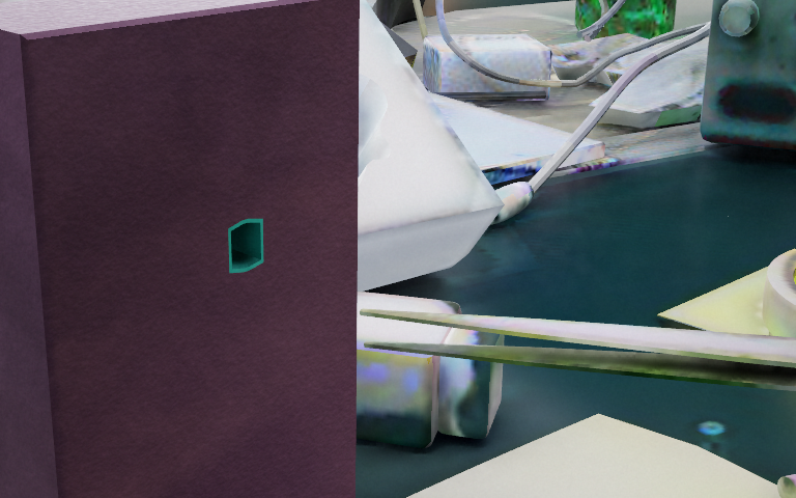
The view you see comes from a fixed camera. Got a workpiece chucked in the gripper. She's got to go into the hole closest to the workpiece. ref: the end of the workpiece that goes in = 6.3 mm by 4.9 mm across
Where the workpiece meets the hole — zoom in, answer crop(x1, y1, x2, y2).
crop(180, 80, 580, 480)
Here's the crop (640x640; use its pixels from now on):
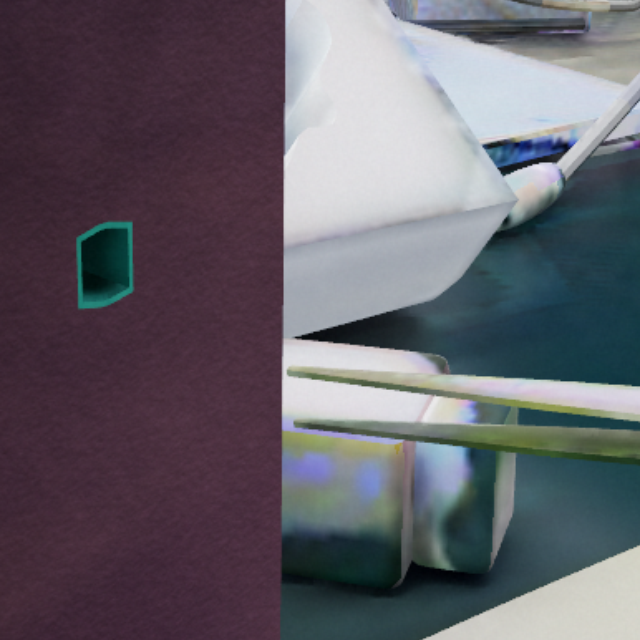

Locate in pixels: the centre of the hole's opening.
(105, 264)

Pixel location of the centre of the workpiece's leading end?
(292, 396)

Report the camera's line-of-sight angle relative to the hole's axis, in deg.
43.9

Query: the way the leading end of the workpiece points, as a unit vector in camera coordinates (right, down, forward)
[-0.85, -0.04, 0.52]

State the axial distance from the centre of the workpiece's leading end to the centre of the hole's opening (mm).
25.3

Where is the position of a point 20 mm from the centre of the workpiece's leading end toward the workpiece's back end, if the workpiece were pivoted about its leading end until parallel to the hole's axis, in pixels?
(445, 457)

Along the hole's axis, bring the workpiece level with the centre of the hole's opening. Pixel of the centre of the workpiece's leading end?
(124, 329)

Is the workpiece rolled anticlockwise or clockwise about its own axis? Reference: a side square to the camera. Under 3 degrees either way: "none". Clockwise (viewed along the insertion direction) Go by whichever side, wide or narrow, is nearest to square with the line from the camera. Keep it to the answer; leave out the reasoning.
anticlockwise

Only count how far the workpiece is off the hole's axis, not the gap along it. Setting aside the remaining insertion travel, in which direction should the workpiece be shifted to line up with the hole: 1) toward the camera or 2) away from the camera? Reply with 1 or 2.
1

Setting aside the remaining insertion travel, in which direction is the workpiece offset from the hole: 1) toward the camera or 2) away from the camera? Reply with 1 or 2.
2

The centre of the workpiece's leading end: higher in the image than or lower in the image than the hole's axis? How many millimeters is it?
5.7 mm lower

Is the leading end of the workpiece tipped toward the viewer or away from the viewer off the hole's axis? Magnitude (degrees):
6.0 degrees toward

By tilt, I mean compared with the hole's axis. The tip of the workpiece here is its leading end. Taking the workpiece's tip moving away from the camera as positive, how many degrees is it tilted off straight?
-6.0°

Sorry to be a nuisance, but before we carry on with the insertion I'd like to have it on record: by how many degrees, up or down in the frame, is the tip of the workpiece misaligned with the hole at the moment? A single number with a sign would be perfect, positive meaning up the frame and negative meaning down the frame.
-14.0°

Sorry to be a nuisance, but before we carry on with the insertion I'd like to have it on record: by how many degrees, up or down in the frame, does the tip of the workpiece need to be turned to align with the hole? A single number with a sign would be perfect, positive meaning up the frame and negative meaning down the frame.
+14.0°
